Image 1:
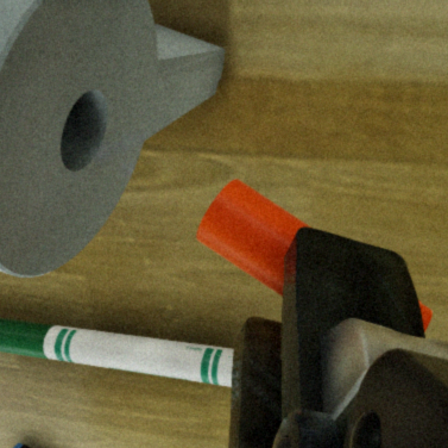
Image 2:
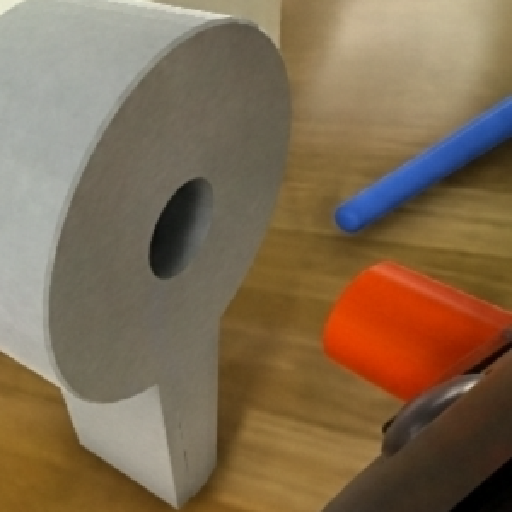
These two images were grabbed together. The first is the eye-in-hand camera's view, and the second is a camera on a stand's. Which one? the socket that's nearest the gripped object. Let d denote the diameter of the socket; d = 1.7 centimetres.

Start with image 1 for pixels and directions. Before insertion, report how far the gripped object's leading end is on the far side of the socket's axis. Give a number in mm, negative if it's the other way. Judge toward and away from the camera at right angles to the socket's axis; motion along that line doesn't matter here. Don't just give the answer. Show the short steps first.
Image 1: leading end at (217,209), socket at (85,131)
Image 2: leading end at (361,312), socket at (182,229)
Let g be the gap along the axis, d the offset away from image 1's camera, and s the offset downward in image 1
s ≈ 5.3 mm
In image 1 it looks 27.3 mm out along the axis: 0.9 g + 0.44 d - 0.01 s = 27.3
In image 2 it looks 1.5 mm across the axis (down is positive): 0.92 d + 0.38 s = 1.5
Solving: g = 30.7 mm, d = -0.6 mm
Final answer: -0.6

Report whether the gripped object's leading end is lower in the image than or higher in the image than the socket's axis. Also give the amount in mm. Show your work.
Leading end at (217,209), socket at (85,131)
Gap along the axis ≈ 30.9 mm
Pushed straight in, it lands at (75,155)
Its miss has a component of 26.4 px down in the image
Scale that way ≈ 4.98 px/mm
Offset = 26.4 / 4.98 = 5.3 mm
Final answer: Lower, 5.3 mm

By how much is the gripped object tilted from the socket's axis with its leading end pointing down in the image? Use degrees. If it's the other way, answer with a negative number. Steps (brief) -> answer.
Leading end at (217,209)
10 mm back along its center line: (259,237)
If it were straight, that would be at (264,227)
The difference has a component of 11.1 px down in the image
At about 5.08 px/mm, that's 11.1 / 5.08 = 2.2 mm
Its back end leans asin(2.2 / 10) = 13° that way, so its leading end points up in the image
Final answer: -13

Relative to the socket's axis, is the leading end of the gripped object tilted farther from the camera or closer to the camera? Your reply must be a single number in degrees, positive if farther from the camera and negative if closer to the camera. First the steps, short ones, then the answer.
If it were straight, the gripped object would be seen about 77° from end-on
It's seen about 77° from end-on
Its back end leans 77 - 77 = 0°
Final answer: 0
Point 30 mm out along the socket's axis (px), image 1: (223,182)
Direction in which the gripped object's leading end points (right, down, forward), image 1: [-0.83, -0.55, 0.05]
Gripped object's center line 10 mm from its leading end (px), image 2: (435,349)
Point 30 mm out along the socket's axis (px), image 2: (370,303)
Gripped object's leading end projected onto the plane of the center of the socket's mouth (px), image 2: (164,233)

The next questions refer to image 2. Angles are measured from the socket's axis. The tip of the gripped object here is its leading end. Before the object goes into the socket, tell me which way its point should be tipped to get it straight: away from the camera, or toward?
Toward

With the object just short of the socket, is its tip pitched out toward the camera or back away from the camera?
Back away from the camera
